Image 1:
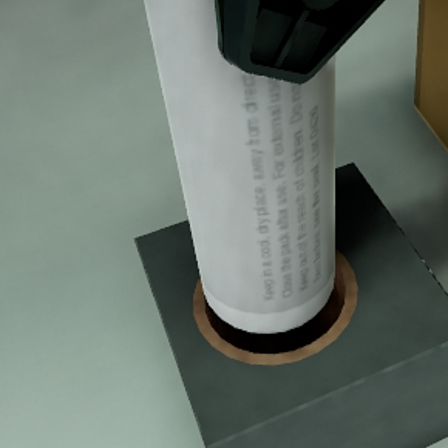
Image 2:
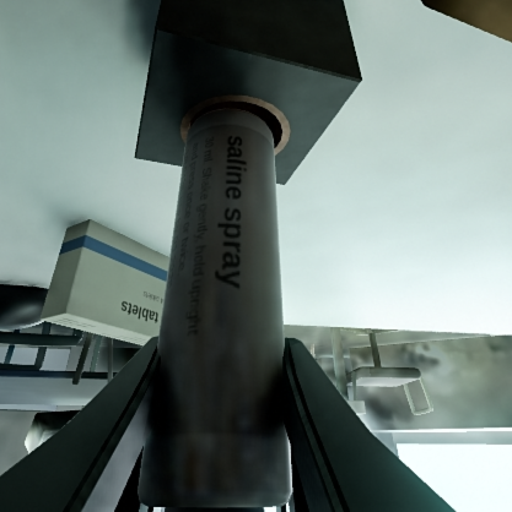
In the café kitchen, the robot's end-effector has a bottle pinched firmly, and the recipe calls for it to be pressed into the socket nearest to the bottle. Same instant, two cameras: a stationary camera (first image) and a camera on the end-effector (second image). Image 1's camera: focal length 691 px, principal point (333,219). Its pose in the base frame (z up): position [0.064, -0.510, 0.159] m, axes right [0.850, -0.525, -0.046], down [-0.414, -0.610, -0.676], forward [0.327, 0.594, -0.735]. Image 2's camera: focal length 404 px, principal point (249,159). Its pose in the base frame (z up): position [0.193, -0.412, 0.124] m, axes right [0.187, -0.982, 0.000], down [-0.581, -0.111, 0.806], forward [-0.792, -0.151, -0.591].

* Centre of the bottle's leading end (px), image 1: (269,285)
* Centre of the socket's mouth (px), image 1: (275,292)
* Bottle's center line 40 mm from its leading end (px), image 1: (255,135)
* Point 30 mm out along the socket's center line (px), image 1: (257,193)
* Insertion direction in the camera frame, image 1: [0.05, 0.68, 0.74]
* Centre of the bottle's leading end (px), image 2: (230,137)
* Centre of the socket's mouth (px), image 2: (235,134)
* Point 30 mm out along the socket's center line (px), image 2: (233,217)
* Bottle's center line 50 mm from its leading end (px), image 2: (224,289)
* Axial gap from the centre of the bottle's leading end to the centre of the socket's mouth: 1 mm
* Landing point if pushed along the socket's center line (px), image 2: (230,134)
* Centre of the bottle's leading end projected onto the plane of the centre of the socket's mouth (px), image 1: (270,288)
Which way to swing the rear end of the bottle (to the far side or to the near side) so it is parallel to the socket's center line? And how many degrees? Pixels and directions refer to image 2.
Far side, 4 deg
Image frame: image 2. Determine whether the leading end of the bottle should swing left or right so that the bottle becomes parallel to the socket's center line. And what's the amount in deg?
0 deg
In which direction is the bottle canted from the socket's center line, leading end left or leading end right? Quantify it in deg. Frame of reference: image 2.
0 deg
